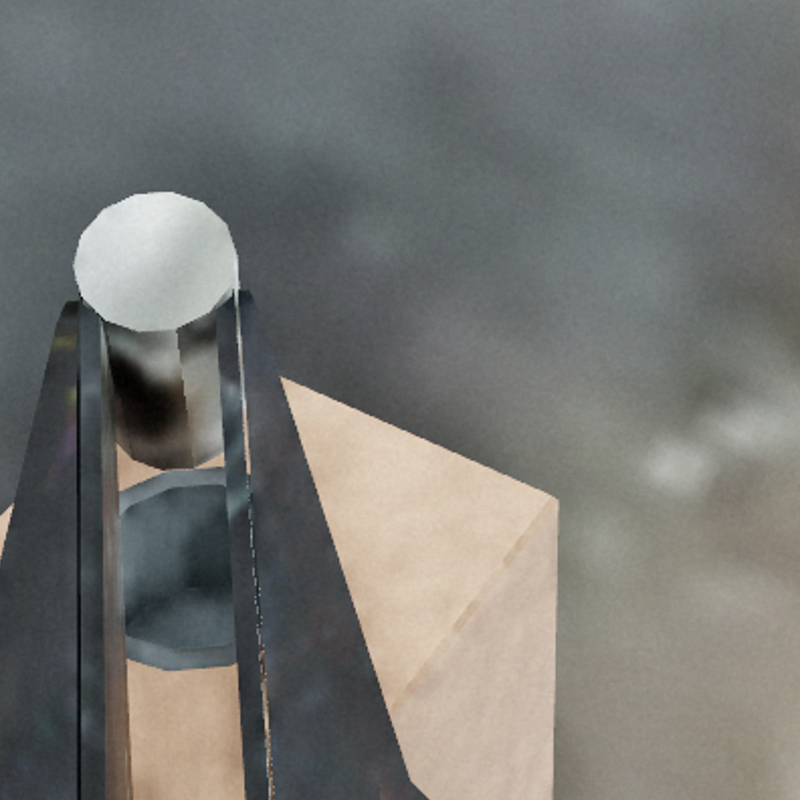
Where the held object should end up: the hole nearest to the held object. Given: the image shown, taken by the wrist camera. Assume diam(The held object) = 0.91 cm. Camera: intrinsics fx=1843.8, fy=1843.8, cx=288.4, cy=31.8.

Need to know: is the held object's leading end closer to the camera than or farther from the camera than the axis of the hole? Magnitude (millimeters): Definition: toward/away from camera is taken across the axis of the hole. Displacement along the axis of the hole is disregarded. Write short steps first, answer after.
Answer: Leading end at (175, 404), hole at (196, 562)
Gap along the axis ≈ 16.9 mm
Pushed straight in, it lands at (199, 587)
Its miss has a component of 24.9 px closer to the camera
Scale that way ≈ 11.17 px/mm
Offset = 24.9 / 11.17 = 2.2 mm
=> 2.2 mm closer

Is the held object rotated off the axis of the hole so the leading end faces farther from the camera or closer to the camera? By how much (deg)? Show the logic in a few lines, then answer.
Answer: Leading end at (175, 404)
10 mm back along its center line: (164, 327)
If it were straight, that would be at (160, 282)
The difference has a component of 37.0 px closer to the camera
At about 10.74 px/mm, that's 37.0 / 10.74 = 3.4 mm
Its back end leans asin(3.4 / 10) = 20° that way, so its leading end points farther from the camera
=> 20° farther
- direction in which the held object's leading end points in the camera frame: [0.02, 0.62, 0.79]
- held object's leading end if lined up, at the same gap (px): (173, 381)
